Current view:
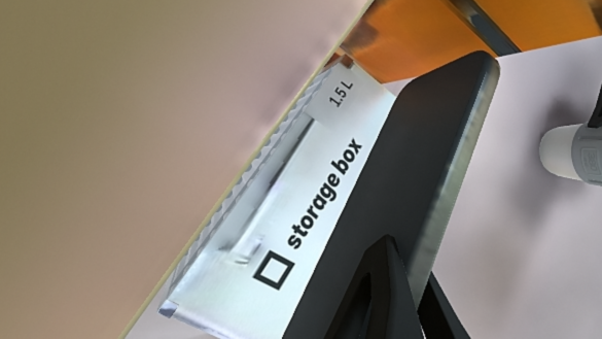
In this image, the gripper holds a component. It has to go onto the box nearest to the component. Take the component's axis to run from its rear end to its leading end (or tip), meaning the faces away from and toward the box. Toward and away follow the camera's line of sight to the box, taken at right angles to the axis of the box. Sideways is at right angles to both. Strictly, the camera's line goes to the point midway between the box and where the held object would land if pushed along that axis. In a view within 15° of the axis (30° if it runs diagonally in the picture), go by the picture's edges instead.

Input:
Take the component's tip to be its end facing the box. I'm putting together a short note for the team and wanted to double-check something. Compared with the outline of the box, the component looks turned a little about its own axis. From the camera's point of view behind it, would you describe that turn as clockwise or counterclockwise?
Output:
Counterclockwise
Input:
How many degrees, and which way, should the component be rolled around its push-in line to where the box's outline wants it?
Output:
5° clockwise.
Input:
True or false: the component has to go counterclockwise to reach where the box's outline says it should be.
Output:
False.
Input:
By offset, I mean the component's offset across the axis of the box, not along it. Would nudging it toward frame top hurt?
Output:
Yes
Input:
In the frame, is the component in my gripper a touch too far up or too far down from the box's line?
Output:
up
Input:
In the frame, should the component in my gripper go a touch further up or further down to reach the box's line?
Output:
down
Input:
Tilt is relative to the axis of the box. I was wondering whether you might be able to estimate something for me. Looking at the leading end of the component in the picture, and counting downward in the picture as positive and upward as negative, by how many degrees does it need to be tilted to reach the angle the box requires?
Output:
-7°
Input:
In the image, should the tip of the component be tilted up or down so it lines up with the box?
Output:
up
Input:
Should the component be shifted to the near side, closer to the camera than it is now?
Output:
No
